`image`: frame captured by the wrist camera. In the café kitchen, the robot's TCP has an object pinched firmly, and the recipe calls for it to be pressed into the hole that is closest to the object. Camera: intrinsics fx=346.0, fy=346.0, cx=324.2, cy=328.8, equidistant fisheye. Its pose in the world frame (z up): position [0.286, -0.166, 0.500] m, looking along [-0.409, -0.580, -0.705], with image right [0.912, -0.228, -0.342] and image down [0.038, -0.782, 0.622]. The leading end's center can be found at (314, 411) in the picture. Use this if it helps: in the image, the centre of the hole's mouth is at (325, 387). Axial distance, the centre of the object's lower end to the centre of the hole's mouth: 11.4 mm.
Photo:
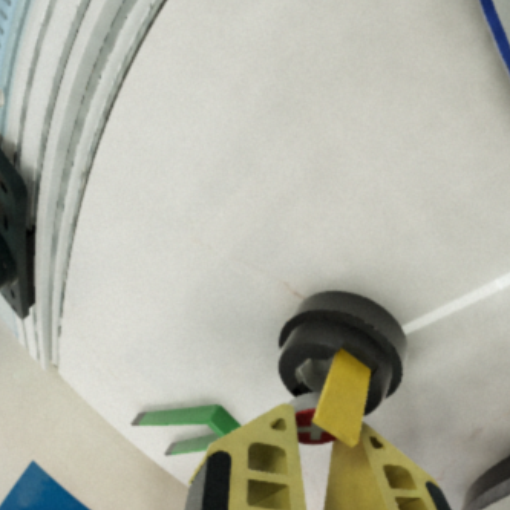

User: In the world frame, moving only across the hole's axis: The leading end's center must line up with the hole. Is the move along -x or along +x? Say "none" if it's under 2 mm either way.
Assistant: none

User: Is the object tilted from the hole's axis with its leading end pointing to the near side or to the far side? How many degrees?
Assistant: Far side, 8°

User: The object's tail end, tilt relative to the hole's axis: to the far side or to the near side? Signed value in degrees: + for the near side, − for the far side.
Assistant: 8

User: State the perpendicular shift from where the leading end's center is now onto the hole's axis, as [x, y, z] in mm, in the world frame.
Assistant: [0.0, 0.4, 0.0]

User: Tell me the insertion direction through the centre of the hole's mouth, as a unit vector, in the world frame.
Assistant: [0.00, 0.00, -1.00]

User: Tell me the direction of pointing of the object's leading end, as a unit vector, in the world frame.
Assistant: [-0.41, 0.08, -0.91]
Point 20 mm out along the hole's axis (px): (305, 429)
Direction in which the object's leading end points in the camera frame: [-0.09, -0.64, 0.76]
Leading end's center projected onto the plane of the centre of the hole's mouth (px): (325, 388)
